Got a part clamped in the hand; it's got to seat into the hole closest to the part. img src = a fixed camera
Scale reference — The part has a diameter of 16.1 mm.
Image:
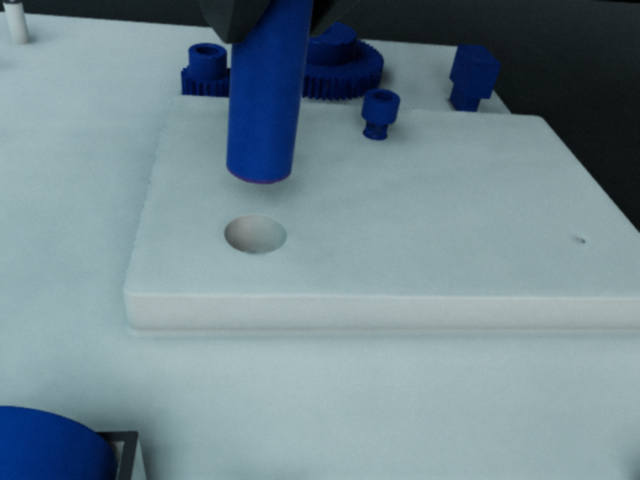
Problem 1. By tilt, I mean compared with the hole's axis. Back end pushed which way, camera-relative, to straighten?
Toward the camera.
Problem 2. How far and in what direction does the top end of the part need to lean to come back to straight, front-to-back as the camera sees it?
2.5° toward the camera
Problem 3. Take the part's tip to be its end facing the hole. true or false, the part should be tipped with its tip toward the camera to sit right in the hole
false
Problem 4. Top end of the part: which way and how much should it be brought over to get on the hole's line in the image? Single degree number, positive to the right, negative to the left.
-2.1°
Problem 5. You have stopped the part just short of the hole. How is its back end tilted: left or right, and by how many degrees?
Right, 2.1°
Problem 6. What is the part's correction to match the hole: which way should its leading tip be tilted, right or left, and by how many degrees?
Right, 2.1 degrees
